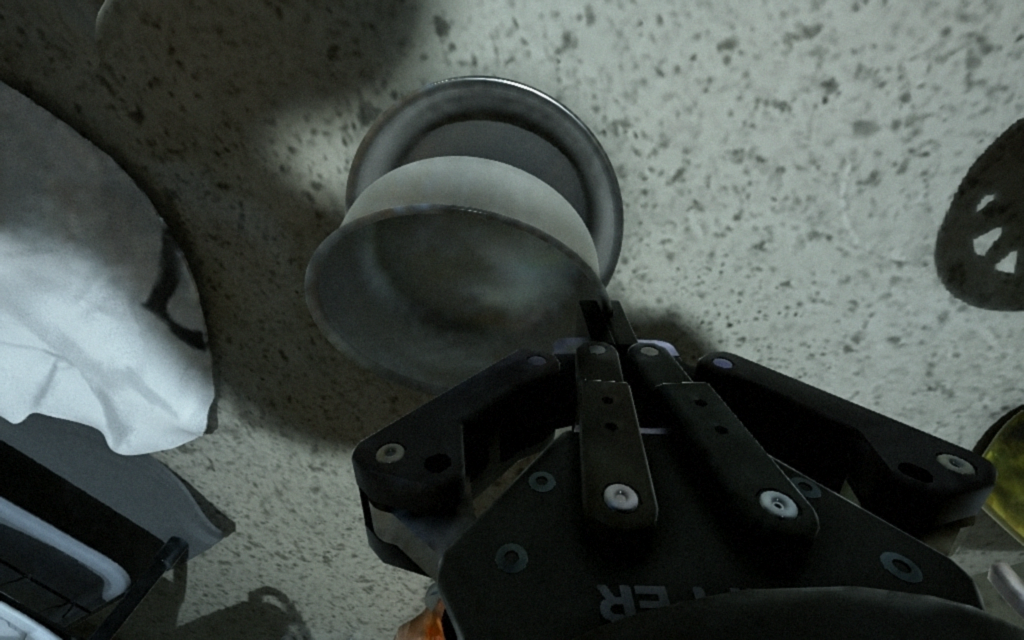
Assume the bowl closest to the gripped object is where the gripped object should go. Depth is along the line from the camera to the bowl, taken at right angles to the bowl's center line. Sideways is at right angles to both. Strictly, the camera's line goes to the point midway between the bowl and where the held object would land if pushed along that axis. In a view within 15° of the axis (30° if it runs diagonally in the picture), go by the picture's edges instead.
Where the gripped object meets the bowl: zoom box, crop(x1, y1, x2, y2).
crop(280, 0, 710, 430)
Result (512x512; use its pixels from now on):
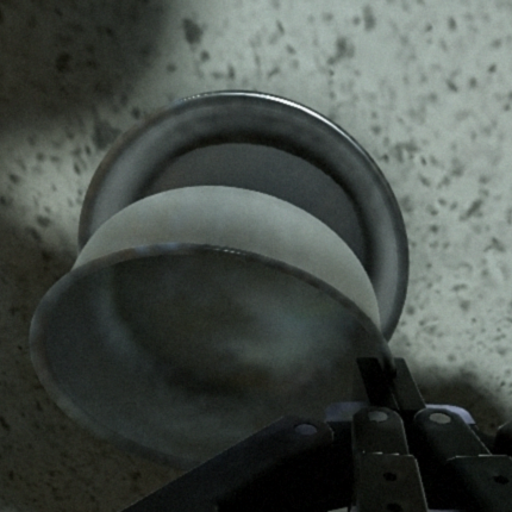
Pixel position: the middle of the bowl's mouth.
(239, 280)
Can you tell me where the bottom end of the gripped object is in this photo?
(231, 301)
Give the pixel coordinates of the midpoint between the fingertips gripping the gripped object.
(375, 385)
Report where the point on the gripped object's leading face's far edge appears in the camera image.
(190, 369)
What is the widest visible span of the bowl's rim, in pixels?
324 px
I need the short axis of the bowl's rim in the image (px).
302 px
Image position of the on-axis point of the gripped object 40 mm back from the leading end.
(215, 387)
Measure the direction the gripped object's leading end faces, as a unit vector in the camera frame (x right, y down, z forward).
[0.07, -0.78, 0.62]
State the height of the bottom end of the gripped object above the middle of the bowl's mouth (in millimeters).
24 mm
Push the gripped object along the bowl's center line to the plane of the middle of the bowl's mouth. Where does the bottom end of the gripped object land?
(241, 280)
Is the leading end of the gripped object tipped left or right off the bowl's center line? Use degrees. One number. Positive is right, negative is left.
-10
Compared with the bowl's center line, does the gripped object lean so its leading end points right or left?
Left
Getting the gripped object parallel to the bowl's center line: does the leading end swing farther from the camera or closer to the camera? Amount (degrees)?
Farther, 20 degrees
